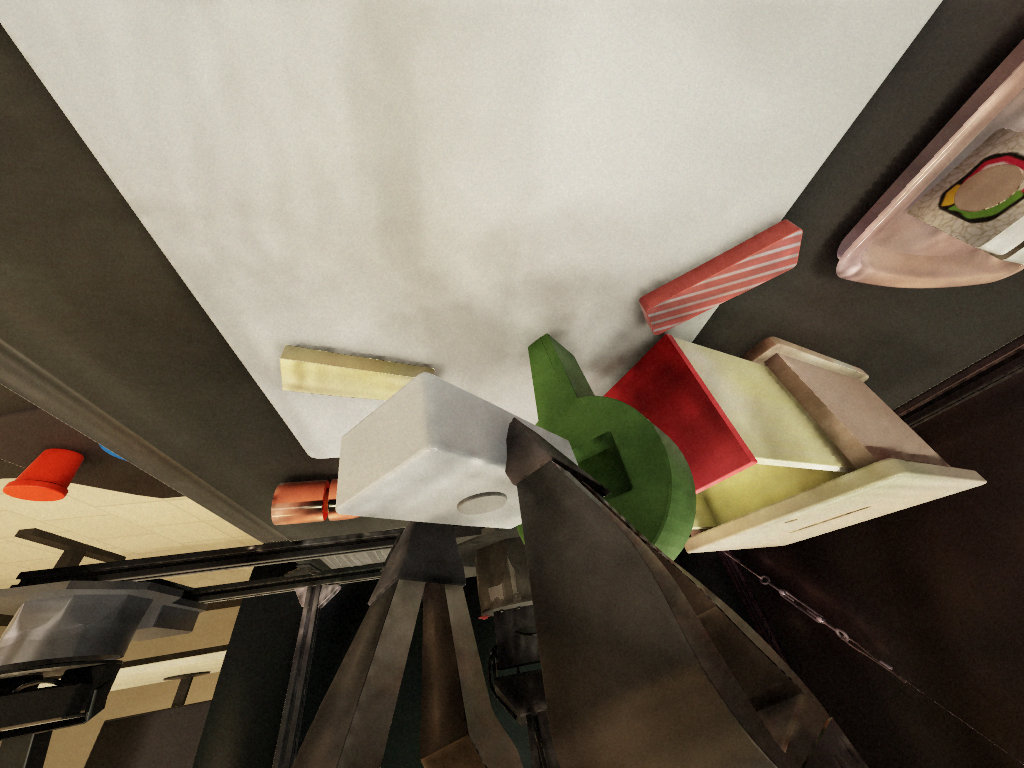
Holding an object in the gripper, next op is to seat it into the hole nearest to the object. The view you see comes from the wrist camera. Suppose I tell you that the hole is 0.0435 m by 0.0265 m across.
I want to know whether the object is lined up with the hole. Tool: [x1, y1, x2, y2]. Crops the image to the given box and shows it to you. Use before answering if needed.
[320, 260, 740, 680]
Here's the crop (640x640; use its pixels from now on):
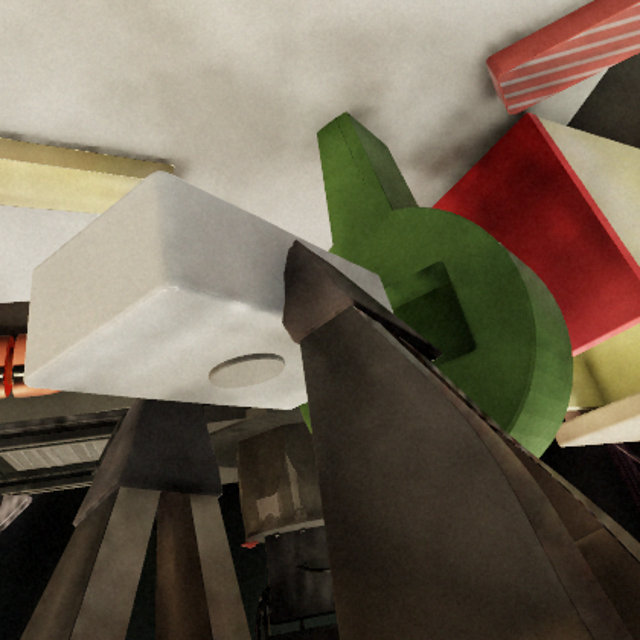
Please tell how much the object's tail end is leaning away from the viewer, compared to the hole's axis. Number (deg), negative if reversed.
-5
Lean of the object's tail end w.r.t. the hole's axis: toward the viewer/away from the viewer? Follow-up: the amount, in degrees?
Toward, 5°
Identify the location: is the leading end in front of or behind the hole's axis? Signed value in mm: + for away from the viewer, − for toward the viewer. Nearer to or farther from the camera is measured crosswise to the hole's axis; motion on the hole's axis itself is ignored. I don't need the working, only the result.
6.4
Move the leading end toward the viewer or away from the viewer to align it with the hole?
Toward
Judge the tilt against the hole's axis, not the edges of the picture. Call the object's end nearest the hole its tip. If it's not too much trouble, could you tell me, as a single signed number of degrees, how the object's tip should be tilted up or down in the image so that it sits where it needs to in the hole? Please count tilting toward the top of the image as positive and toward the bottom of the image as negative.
-2°
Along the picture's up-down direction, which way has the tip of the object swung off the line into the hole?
Upward
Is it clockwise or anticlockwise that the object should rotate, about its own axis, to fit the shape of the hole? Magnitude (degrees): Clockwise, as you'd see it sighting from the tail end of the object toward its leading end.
Clockwise, 3°
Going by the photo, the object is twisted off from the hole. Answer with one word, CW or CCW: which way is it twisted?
CCW
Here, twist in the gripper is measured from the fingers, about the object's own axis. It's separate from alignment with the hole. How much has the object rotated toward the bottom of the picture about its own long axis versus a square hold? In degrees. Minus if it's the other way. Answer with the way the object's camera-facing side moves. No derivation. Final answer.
10
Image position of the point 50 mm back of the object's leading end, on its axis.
(202, 308)
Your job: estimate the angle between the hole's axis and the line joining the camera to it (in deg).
33°
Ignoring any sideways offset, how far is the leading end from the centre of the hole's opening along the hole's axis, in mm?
14.8 mm
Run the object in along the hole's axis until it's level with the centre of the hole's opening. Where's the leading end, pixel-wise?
(365, 353)
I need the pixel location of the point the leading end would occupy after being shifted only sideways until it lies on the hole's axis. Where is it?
(362, 320)
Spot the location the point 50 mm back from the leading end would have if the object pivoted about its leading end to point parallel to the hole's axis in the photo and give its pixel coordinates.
(191, 295)
